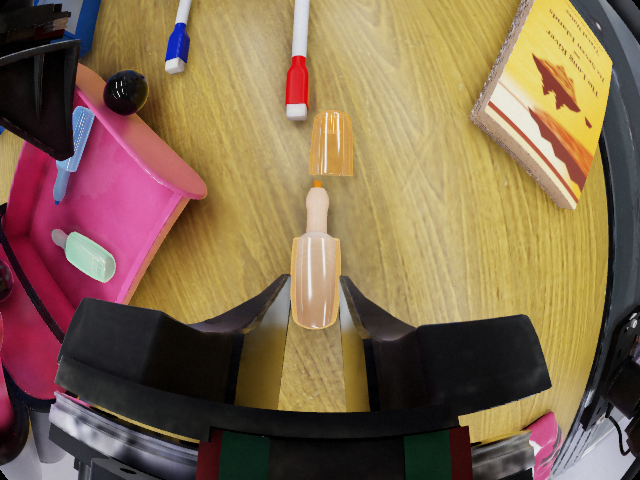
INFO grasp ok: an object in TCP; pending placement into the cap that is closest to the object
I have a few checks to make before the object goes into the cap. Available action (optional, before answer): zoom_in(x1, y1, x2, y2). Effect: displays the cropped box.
zoom_in(270, 160, 380, 270)
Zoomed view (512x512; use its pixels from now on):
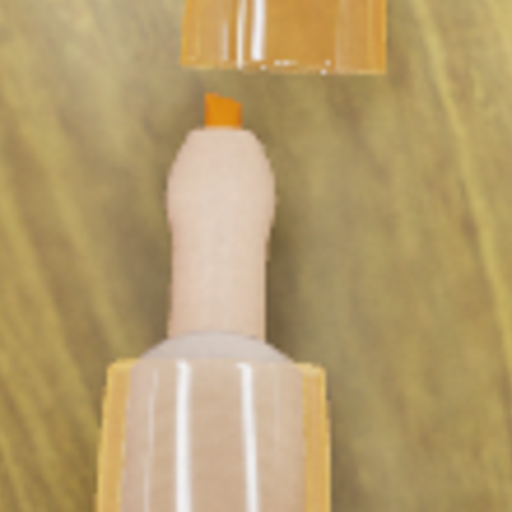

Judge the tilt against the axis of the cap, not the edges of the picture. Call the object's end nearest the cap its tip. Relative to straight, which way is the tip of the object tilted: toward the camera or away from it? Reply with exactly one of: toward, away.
away

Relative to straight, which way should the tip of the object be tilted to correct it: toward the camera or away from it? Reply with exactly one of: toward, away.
toward

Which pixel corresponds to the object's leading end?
(223, 94)

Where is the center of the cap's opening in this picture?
(282, 68)

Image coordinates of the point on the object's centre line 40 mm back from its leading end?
(215, 423)

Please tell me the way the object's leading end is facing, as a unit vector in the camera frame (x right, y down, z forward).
[0.02, -0.99, 0.11]

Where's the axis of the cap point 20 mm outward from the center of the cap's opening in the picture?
(275, 231)

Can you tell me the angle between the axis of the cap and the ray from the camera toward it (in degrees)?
87°

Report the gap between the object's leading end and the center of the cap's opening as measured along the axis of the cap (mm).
3 mm

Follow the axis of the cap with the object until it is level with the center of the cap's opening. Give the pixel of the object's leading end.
(224, 66)

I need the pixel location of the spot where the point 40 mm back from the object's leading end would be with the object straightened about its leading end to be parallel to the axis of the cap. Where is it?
(211, 416)
